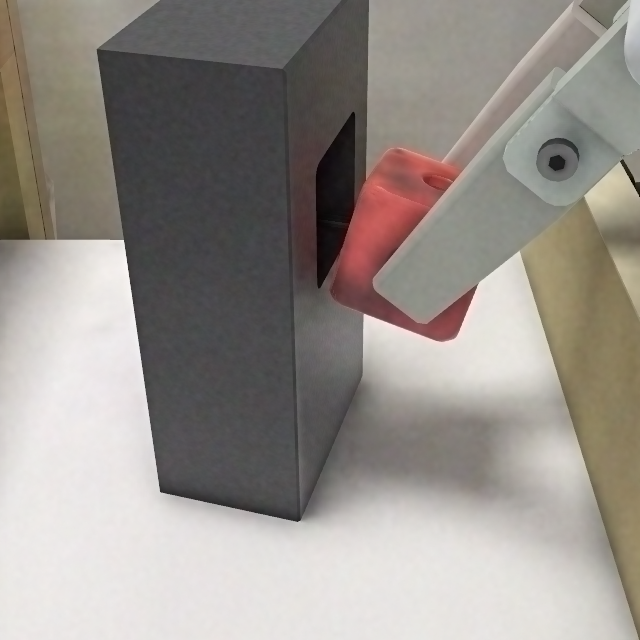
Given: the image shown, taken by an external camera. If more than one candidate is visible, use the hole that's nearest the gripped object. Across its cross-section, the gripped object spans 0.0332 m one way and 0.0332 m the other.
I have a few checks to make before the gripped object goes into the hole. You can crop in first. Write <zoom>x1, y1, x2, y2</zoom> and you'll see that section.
<zoom>190, 0, 550, 360</zoom>
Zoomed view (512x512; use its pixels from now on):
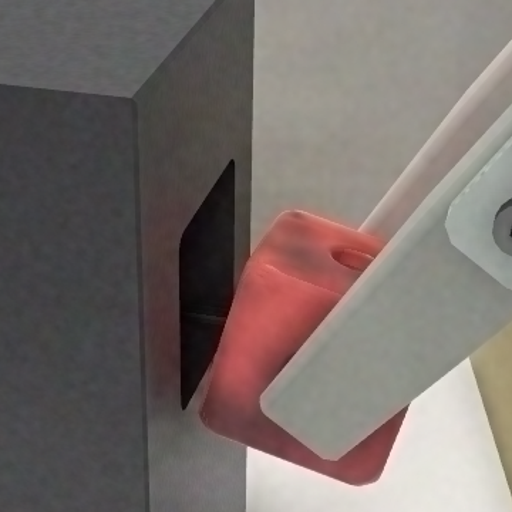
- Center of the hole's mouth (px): [208, 283]
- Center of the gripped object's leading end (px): [237, 312]
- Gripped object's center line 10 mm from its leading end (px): [291, 332]
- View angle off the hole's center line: 76 degrees
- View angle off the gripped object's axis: 85 degrees
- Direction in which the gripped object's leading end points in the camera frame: [-0.93, -0.35, 0.09]
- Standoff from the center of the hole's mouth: 5.5 mm
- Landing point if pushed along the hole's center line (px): [207, 308]
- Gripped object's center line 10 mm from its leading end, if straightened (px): [293, 320]
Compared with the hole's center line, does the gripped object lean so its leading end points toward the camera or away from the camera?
Toward
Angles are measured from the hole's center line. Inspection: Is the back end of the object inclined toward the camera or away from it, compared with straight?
The back end is inclined 7° away from the camera.
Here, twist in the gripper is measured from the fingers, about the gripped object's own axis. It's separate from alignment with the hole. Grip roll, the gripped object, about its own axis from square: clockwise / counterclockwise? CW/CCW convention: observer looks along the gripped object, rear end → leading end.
Clockwise
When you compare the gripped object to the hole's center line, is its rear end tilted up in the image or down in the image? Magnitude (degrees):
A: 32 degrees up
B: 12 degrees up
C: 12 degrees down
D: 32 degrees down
C
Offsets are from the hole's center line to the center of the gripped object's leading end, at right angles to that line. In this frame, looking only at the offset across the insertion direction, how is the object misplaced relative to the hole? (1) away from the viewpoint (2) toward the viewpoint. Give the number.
1
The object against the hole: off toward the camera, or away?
away
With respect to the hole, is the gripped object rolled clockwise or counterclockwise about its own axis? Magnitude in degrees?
Clockwise, 10 degrees
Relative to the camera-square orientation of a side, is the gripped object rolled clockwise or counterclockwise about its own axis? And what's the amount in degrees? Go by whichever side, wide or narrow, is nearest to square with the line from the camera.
Counterclockwise, 23 degrees
